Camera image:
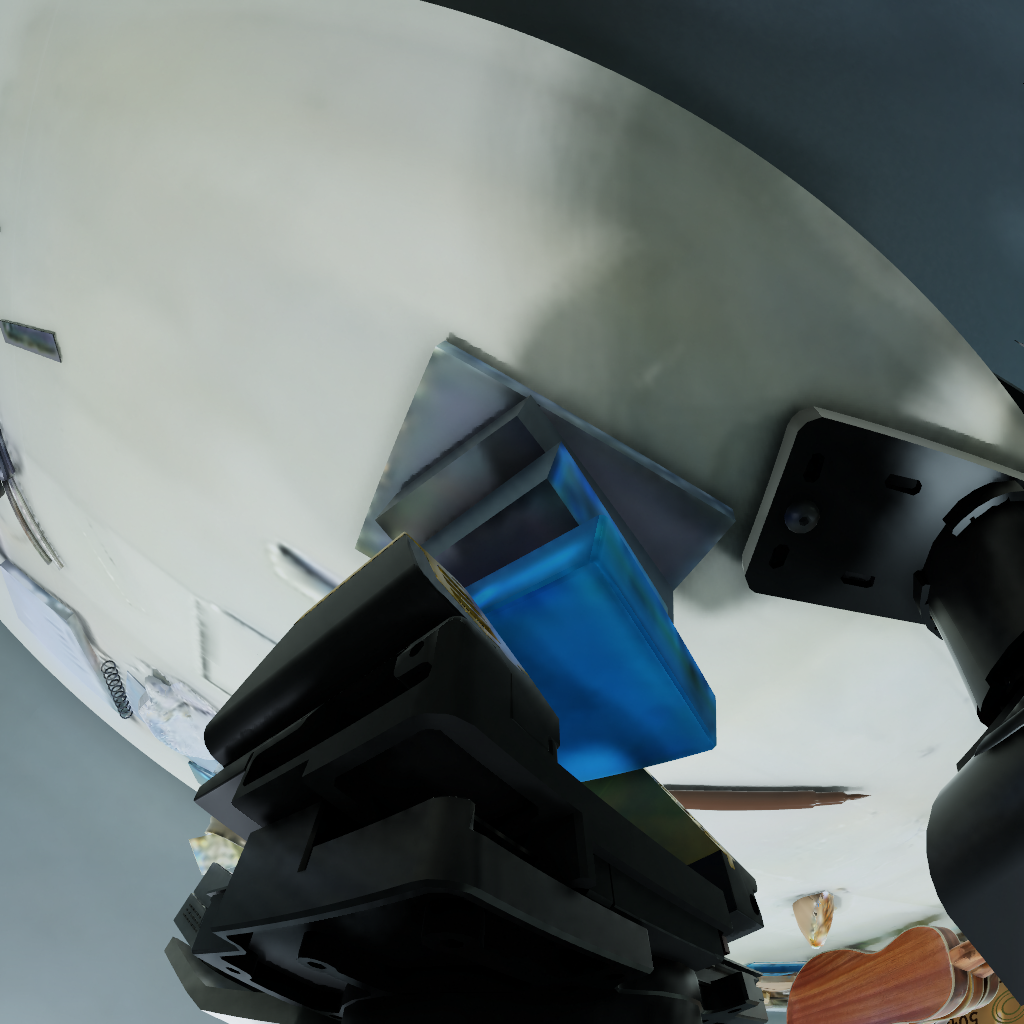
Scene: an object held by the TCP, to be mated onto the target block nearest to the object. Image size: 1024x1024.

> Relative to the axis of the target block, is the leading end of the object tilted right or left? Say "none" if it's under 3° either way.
none
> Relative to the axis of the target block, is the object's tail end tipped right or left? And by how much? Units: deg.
Left, 1°
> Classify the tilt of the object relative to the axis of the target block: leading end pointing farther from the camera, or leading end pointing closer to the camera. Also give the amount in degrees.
0°
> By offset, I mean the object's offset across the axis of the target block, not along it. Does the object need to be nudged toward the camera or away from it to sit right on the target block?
Toward it
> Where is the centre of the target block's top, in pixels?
(518, 624)
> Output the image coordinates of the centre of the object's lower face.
(525, 671)
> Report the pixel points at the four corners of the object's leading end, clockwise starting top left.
(347, 642), (602, 511), (730, 692), (478, 761)
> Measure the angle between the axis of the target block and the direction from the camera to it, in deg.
45°
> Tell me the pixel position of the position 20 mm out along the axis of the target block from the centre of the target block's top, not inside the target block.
(502, 672)
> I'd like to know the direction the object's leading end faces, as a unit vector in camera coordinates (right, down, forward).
[0.25, -0.50, 0.83]
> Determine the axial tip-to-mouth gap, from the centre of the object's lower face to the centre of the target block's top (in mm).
13.4 mm
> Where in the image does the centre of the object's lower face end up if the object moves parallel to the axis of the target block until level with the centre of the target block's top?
(534, 640)
